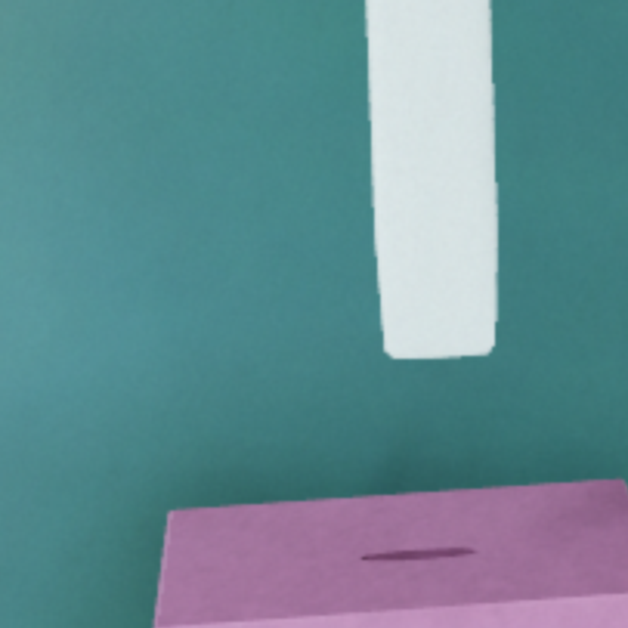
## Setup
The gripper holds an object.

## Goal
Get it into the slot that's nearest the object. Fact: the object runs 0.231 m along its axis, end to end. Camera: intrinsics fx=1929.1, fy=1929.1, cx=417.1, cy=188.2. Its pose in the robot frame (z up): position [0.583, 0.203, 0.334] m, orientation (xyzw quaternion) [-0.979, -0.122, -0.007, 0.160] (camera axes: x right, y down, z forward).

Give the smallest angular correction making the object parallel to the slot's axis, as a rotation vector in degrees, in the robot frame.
[-1, -1, 0]

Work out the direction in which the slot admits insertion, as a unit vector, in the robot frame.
[0.27, -0.78, -0.56]

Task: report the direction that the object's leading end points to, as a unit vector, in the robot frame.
[0.26, -0.77, -0.58]

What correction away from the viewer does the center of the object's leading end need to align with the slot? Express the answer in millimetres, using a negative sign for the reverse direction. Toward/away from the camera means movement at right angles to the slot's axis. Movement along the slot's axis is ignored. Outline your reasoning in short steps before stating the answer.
Leading end at [440, 356], slot at [419, 554]
Gap along the axis ≈ 35.2 mm
Pushed straight in, it lands at [449, 568]
Its miss has a component of 14.7 px toward the viewer
Scale that way ≈ 2.96 px/mm
Offset = 14.7 / 2.96 = 5.0 mm
=> 5.0

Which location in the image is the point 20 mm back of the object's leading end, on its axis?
[435, 230]

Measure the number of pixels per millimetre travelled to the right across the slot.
6.3

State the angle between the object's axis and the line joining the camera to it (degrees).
67°

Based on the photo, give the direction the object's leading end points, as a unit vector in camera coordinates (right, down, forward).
[0.04, 0.95, 0.30]
